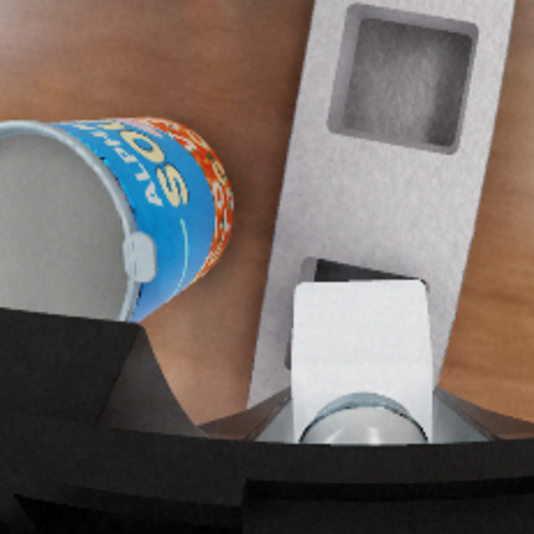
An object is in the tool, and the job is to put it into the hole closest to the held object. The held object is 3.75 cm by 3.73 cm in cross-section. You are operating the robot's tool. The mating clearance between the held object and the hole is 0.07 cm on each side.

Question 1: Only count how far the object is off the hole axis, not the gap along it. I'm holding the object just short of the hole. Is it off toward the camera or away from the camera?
It's off away from the camera.
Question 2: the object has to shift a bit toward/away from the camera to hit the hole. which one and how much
toward, 1 mm
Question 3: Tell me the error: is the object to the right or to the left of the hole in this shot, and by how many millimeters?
To the right, 3 millimeters
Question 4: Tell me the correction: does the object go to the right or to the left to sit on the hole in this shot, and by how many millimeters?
To the left, 3 millimeters
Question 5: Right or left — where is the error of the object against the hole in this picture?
Right
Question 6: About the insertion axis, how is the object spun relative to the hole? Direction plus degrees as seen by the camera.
CCW 11.7°
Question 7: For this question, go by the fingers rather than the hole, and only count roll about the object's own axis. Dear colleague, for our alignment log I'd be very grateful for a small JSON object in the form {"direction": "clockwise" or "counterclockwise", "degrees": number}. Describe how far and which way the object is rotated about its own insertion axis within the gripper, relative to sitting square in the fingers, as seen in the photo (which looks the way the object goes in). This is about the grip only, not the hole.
{"direction": "counterclockwise", "degrees": 2.0}
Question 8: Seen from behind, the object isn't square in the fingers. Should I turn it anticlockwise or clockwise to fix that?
clockwise
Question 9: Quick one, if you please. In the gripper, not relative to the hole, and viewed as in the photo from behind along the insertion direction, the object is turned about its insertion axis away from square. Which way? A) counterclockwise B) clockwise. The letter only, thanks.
A
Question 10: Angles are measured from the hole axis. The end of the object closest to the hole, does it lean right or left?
It leans left.
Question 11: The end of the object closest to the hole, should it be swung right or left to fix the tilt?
It should be swung right.
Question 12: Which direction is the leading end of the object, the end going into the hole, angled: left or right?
left
